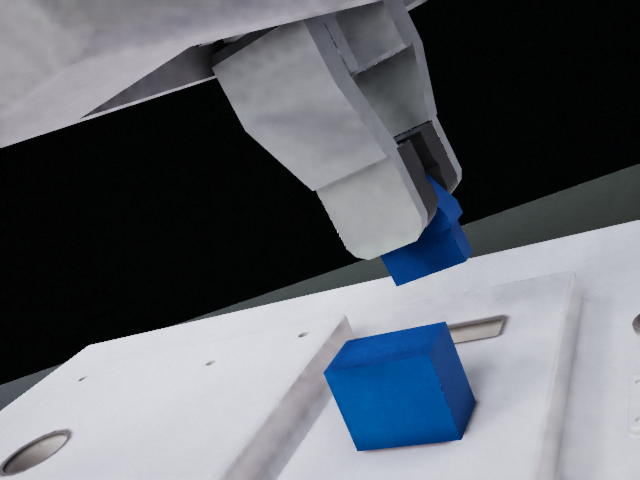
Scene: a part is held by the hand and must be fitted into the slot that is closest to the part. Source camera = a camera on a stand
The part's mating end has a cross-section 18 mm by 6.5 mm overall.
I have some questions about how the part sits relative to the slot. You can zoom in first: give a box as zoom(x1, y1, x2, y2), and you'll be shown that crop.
zoom(380, 200, 560, 380)
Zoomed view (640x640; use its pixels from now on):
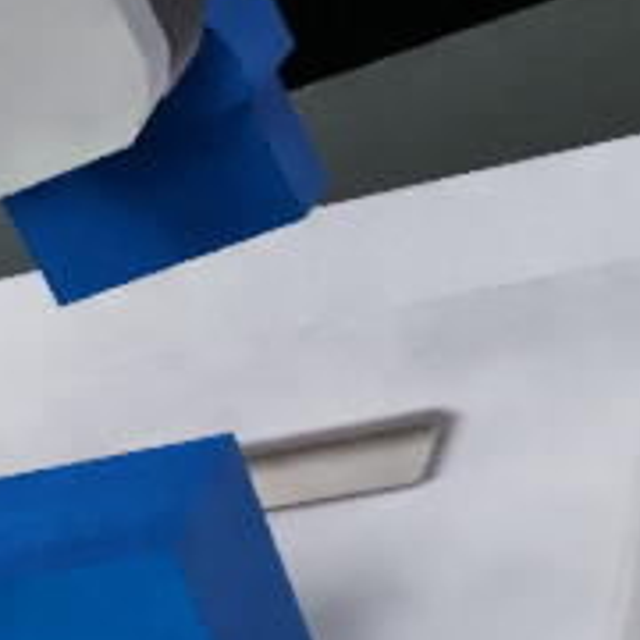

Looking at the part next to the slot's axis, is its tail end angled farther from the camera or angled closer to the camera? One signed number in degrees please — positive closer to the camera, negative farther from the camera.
-3

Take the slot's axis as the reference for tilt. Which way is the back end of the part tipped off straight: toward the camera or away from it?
The back end is tipped away from the camera.

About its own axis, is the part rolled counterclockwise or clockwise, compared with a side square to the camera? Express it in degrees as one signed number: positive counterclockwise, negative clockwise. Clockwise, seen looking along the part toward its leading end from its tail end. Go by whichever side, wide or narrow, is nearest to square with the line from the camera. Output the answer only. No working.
-23

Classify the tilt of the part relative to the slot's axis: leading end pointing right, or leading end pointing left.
Right

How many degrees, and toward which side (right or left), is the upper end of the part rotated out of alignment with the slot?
6° to the left
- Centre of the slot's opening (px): [279, 474]
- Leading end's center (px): [193, 245]
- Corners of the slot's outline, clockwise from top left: [153, 469], [441, 417], [418, 479], [120, 531]
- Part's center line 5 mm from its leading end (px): [158, 177]
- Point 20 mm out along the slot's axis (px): [176, 197]
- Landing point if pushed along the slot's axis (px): [278, 475]
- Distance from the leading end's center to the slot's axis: 0 mm
